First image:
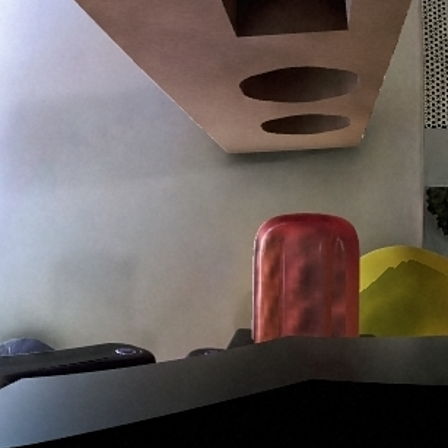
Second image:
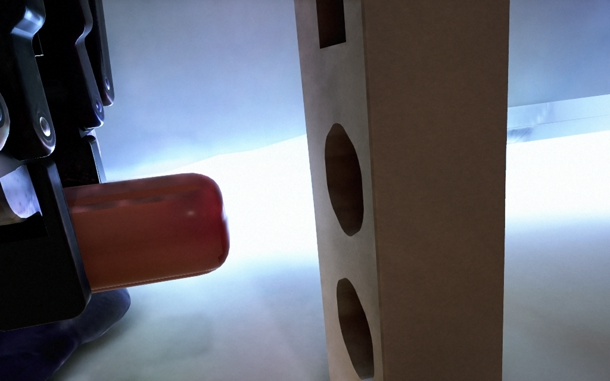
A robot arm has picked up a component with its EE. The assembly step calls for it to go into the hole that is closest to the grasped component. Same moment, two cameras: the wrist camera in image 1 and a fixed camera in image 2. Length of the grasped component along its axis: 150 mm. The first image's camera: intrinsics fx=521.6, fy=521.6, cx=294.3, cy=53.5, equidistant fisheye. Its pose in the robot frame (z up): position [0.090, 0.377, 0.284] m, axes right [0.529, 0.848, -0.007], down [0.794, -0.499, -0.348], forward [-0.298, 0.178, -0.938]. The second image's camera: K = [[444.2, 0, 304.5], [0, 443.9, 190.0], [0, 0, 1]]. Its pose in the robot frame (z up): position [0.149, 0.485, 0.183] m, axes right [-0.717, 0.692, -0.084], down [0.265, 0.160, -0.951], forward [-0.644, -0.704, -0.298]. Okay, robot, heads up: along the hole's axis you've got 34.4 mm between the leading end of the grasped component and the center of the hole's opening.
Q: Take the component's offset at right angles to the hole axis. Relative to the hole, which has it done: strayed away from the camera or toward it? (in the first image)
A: away

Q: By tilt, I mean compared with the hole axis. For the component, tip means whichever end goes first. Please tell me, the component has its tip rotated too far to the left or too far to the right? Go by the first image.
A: Too far to the right.
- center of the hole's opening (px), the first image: (300, 86)
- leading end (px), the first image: (307, 213)
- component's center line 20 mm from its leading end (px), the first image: (306, 285)
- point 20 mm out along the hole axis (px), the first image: (304, 158)
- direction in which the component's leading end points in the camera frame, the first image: [0.01, -0.94, 0.35]
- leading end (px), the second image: (228, 219)
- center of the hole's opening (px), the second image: (342, 180)
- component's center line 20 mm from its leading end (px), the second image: (156, 229)
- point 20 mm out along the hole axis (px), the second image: (276, 190)
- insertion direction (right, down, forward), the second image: [0.96, -0.15, 0.22]
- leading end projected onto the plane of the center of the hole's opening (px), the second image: (343, 199)
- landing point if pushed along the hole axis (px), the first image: (300, 92)

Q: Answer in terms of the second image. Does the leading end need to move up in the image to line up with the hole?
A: yes

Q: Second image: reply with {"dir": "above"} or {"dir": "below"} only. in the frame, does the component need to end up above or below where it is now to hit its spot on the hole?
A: {"dir": "above"}

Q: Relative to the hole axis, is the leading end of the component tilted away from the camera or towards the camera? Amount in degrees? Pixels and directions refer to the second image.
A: 3.2 degrees towards

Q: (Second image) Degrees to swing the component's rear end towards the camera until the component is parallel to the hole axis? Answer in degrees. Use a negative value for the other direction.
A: 3.2
